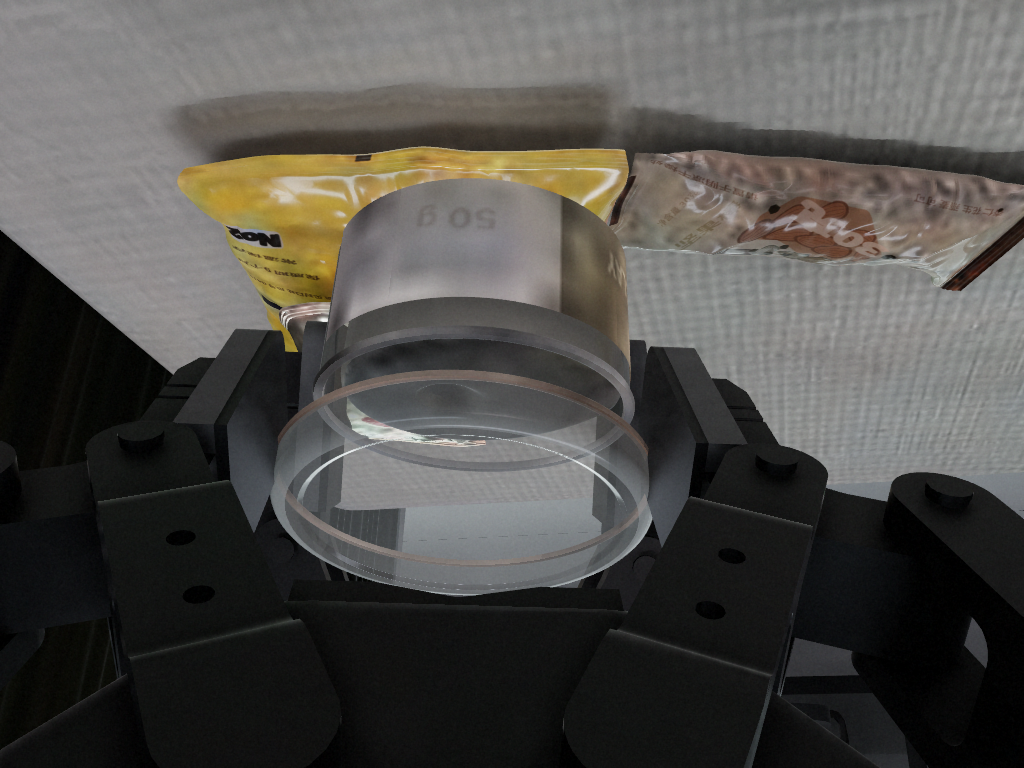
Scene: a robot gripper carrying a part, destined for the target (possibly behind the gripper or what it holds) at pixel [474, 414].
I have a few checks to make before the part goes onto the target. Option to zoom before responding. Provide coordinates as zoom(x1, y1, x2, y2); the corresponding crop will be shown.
zoom(80, 130, 710, 760)
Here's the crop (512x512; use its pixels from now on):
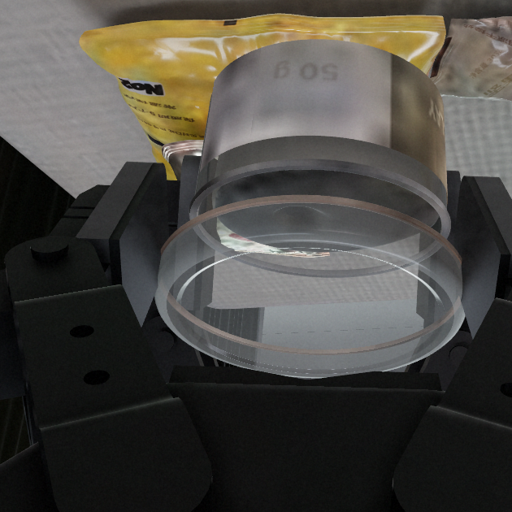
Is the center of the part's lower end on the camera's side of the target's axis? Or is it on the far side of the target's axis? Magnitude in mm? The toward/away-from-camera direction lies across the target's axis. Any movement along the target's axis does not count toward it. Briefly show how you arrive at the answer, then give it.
Leading end at (312, 284), target at (320, 231)
Gap along the axis ≈ 17.0 mm
Pushed straight on, it lands at (316, 210)
Its miss has a component of 20.8 px towards the camera
Scale that way ≈ 1.97 px/mm
Offset = 20.8 / 1.97 = 10.6 mm
Answer: Camera's side, 10.6 mm
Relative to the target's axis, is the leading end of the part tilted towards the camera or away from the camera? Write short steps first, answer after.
If it were straight, the part would be seen about 69° from end-on
It's seen about 60° from end-on
Its rear end leans 69 - 60 = 9° towards the camera, so its leading end points away from the camera
Answer: Away
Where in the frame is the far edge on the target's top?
(318, 279)
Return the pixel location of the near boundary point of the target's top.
(324, 166)
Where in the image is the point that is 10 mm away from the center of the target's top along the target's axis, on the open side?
(318, 272)
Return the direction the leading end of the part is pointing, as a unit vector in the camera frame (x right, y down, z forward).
[0.02, -0.82, 0.58]
